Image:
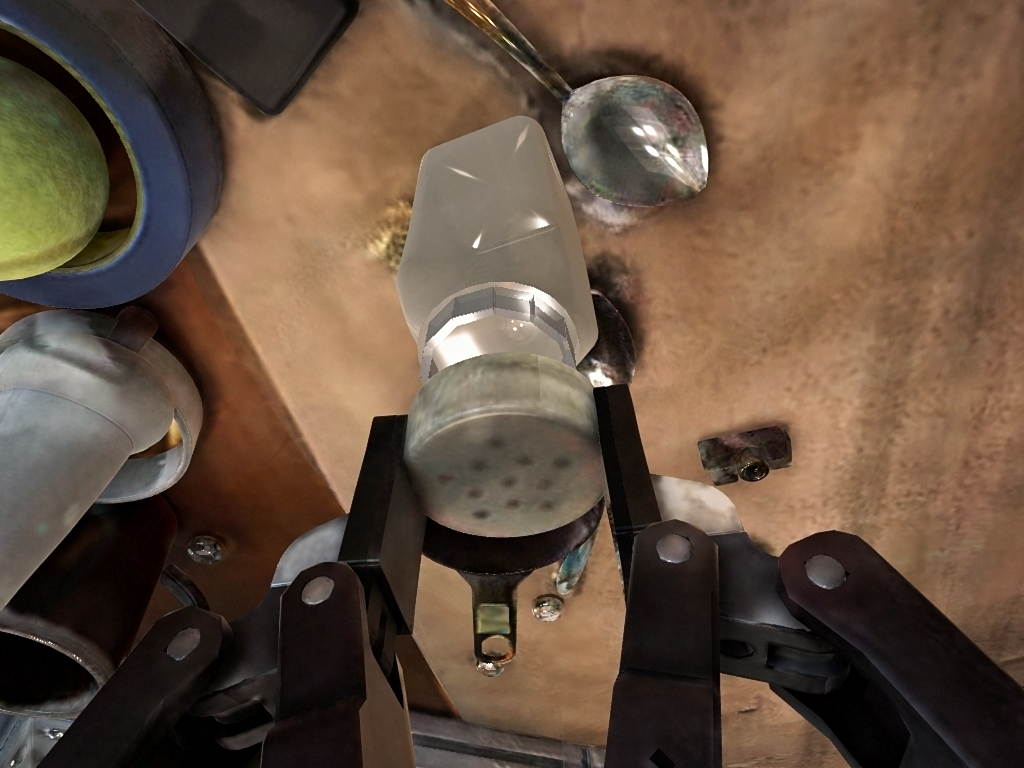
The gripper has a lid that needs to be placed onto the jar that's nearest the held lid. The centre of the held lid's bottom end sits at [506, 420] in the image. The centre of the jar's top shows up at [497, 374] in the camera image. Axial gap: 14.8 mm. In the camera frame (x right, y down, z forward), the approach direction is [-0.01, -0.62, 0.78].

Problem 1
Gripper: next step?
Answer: Tilt the lid's tail end 7° nearer to the camera, pivoting on its leading end. Shift the lid 2 mm to the left and 1 mm nearer to the camera. Then slide it straight on.
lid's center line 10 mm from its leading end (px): [507, 458]
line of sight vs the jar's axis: 38°
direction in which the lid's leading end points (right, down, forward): [-0.02, -0.71, 0.70]
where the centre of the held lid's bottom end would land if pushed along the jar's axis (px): [506, 376]
